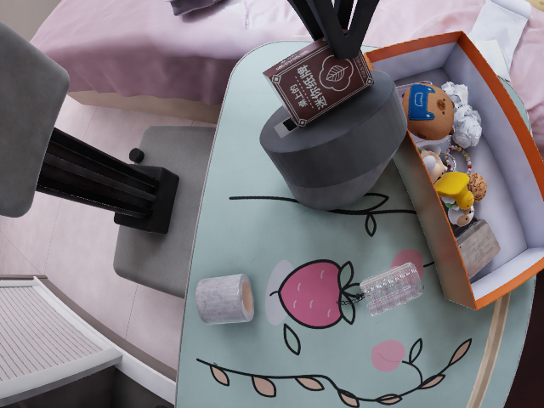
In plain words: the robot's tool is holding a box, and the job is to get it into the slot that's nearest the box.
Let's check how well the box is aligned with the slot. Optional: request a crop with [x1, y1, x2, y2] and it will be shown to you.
[240, 0, 450, 210]
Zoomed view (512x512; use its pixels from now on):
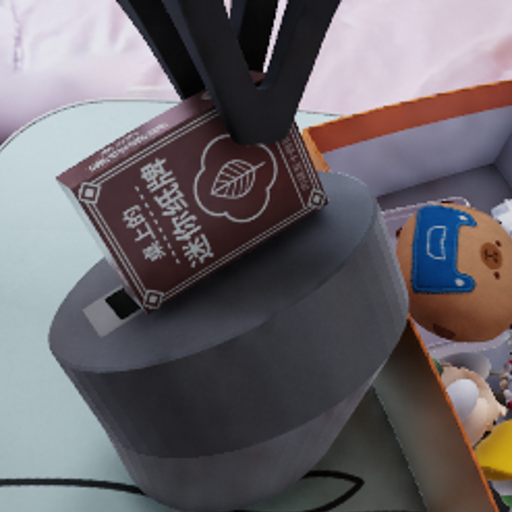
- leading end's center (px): [227, 247]
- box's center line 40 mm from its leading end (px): [164, 125]
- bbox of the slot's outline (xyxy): [103, 198, 306, 320]
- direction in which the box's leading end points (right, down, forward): [0.50, 0.62, 0.61]
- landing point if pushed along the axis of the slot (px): [231, 255]
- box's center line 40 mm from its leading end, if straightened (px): [161, 124]
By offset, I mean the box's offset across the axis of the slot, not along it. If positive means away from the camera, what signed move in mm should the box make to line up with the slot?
+10.7 mm
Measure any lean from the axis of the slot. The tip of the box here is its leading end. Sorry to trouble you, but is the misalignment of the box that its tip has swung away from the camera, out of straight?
Yes
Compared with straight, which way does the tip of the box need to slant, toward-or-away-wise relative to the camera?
Toward the camera
